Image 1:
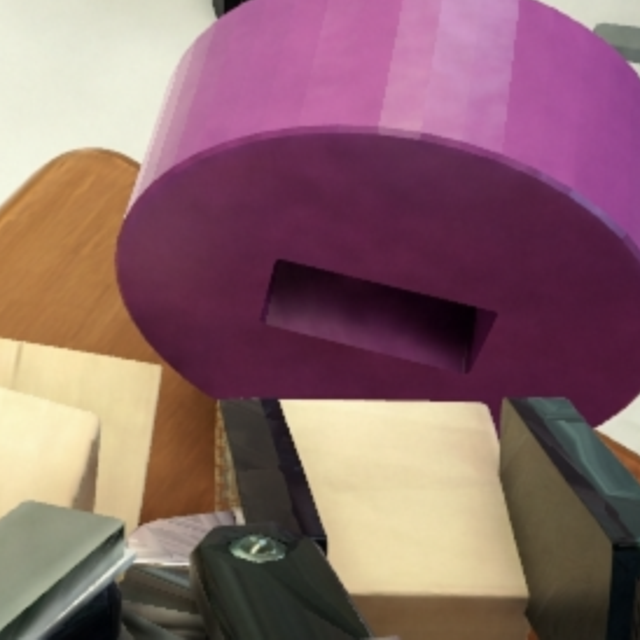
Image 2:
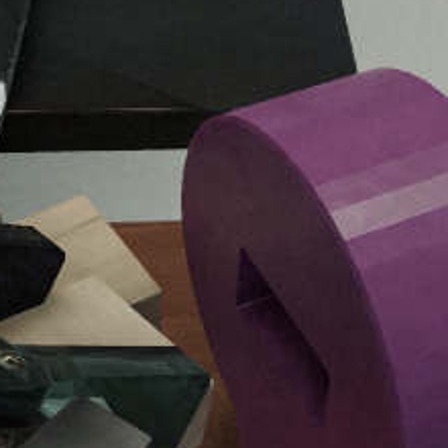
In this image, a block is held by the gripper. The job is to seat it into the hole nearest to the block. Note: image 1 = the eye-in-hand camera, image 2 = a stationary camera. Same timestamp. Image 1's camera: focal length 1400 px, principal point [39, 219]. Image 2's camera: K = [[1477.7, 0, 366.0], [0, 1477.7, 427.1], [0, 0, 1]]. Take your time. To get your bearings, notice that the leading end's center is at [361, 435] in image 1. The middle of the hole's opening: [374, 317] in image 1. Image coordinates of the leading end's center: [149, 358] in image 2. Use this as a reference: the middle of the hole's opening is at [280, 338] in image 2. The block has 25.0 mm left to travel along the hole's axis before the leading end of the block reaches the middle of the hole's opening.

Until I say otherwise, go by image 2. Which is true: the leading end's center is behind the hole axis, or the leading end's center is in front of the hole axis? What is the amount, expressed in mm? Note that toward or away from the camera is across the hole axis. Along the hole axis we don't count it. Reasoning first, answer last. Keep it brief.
Image 2: leading end at [149, 358], hole at [280, 338]
Image 1: leading end at [361, 435], hole at [374, 317]
Let g be the gap along the axis, d the offset away from image 2's camera, and s the offset downward in image 2
s ≈ -4.5 mm
In image 2 it looks 20.9 mm out along the axis: 0.93 g + 0.36 d = 20.9
In image 1 it looks 1.0 mm across the axis (right is positive): -0.65 d + 0.76 s = 1.0
Solving: g = 25.1 mm, d = -6.8 mm
Answer: In front, 6.8 mm
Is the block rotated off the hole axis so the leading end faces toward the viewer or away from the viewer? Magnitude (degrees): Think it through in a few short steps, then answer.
If it were straight, the block would be seen about 74° from end-on
It's seen about 57° from end-on
Its tail end leans 74 - 57 = 17° toward the viewer, so its leading end points away from the viewer
Answer: Away, 17°
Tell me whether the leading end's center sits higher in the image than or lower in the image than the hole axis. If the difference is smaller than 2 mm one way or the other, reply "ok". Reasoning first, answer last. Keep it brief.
Leading end at [149, 358], hole at [280, 338]
Gap along the axis ≈ 25.0 mm
Pushed straight in, it lands at [285, 309]
Its miss has a component of 26.5 px toward the top of the picture
Scale that way ≈ 5.91 px/mm
Offset = 26.5 / 5.91 = 4.5 mm
Answer: Higher
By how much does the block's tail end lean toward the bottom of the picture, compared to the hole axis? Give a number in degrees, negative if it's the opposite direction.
6
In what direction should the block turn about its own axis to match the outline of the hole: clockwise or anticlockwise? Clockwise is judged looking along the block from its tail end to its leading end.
Clockwise
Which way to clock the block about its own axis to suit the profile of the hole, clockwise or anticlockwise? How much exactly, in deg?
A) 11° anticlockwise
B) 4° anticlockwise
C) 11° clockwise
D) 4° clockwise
D
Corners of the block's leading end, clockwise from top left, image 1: [251, 396], [488, 399], [466, 472], [242, 469]
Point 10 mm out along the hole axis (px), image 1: [364, 373]
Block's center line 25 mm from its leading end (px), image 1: [392, 601]
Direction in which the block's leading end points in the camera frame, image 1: [0.03, -0.66, 0.75]
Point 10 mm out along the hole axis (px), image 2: [229, 358]
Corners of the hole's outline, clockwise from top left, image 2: [240, 244], [331, 375], [320, 433], [235, 305]
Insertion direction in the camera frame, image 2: [0.85, -0.35, 0.39]
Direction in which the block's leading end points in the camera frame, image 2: [0.67, -0.41, 0.62]
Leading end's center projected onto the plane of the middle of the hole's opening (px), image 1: [387, 285]
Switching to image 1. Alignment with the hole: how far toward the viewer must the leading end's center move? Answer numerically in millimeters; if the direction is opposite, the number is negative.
-8.0
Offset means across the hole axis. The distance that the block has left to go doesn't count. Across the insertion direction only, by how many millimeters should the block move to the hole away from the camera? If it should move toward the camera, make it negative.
+8.0 mm
